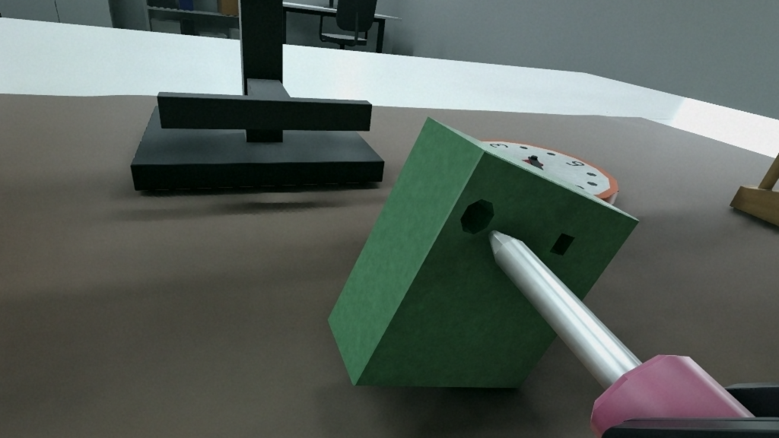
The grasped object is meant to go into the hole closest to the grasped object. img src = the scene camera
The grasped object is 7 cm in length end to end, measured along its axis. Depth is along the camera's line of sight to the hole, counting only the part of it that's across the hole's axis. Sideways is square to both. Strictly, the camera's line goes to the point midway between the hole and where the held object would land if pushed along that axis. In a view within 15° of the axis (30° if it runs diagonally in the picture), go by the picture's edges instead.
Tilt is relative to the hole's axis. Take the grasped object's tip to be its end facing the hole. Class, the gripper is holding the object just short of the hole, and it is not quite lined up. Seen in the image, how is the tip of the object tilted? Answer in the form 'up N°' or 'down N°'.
up 5°
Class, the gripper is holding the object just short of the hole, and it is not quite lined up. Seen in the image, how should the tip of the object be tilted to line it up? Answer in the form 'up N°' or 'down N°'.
down 5°
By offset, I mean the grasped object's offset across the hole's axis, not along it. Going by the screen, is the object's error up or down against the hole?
The error is down on the screen.
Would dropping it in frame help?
No
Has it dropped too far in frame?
Yes
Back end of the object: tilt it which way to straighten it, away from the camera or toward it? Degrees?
Toward the camera, 4°
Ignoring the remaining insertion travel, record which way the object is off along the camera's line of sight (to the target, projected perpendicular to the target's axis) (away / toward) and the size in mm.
Away, 6 mm
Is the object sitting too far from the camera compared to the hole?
Yes
